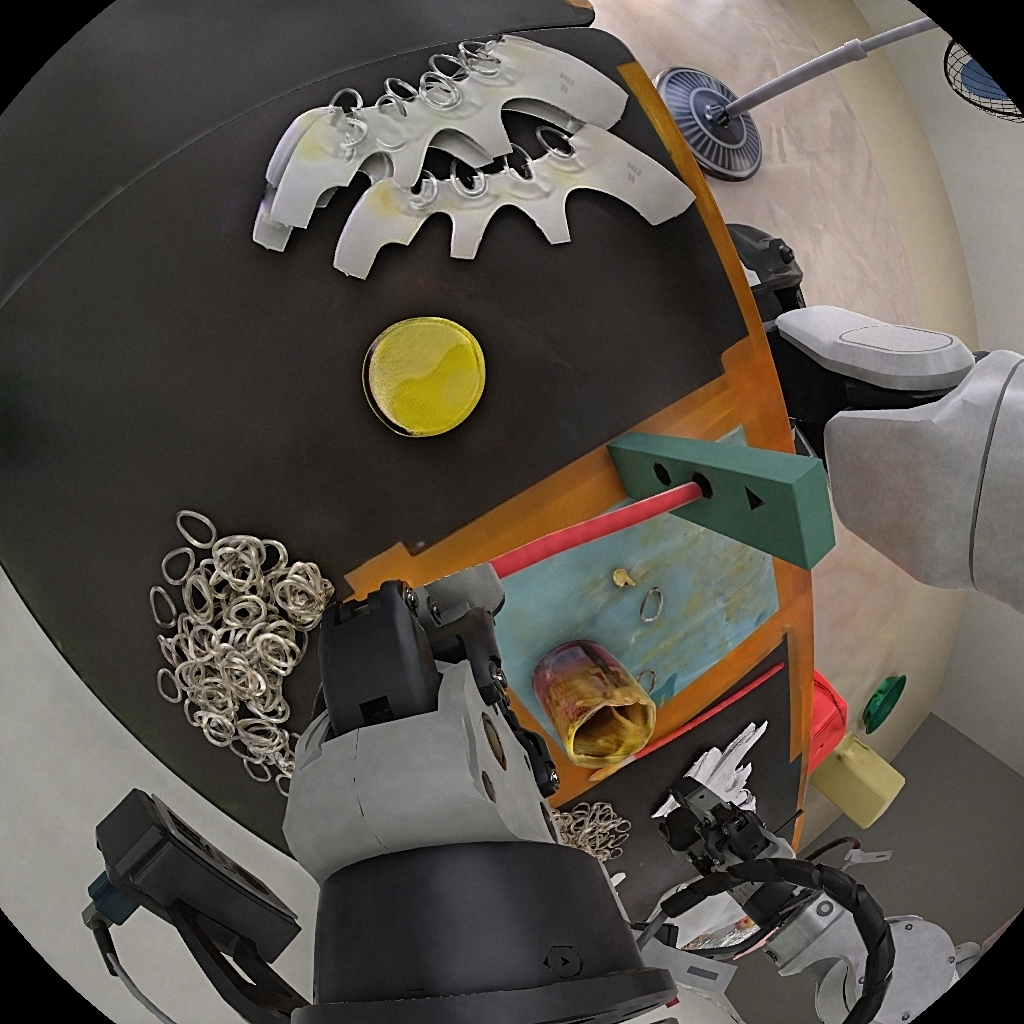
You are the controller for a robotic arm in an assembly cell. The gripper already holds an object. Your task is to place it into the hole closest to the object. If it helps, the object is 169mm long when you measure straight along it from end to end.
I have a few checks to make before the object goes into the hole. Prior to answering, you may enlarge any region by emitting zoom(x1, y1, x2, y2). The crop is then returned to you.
zoom(630, 440, 730, 540)
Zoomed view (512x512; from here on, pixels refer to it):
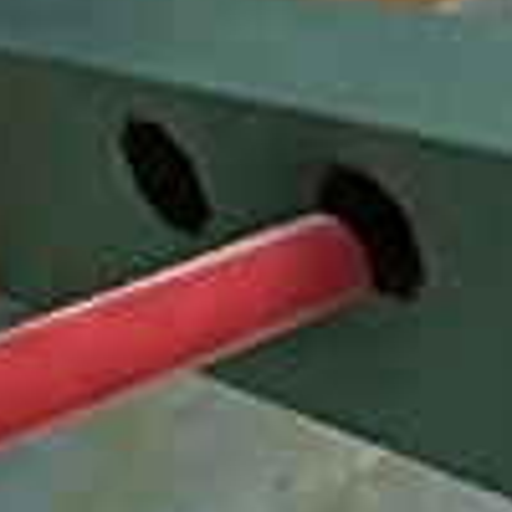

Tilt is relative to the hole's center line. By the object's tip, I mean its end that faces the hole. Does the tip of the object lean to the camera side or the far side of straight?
It leans to the far side, by 5.1°.

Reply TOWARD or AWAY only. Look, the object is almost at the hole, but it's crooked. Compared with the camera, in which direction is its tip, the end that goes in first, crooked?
AWAY

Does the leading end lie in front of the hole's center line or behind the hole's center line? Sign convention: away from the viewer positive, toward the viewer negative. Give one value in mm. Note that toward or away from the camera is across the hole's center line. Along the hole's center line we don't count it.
5.2

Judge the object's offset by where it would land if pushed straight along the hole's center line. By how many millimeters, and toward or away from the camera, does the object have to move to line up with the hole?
5.2 mm toward the camera.

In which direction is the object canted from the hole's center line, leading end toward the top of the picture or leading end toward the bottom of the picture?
down

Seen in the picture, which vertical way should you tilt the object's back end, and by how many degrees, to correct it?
Down, 6.8°

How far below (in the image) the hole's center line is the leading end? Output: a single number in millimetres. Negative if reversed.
0.1
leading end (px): (341, 254)
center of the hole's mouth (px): (370, 232)
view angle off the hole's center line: 61.1°
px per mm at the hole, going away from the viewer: 5.2
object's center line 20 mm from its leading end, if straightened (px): (180, 362)
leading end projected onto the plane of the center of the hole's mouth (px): (349, 248)
